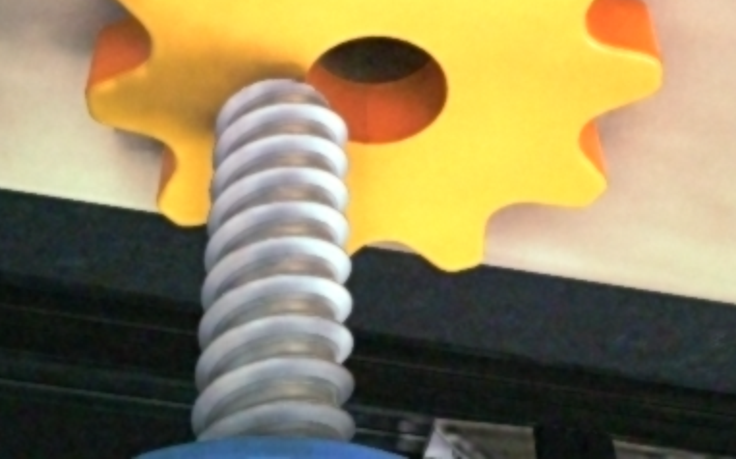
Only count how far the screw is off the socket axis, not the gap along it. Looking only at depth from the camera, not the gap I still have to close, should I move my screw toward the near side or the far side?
Toward the near side.
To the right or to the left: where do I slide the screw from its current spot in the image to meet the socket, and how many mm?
To the right, 9 mm
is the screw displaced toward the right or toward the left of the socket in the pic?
toward the left
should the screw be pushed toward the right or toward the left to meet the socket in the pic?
toward the right
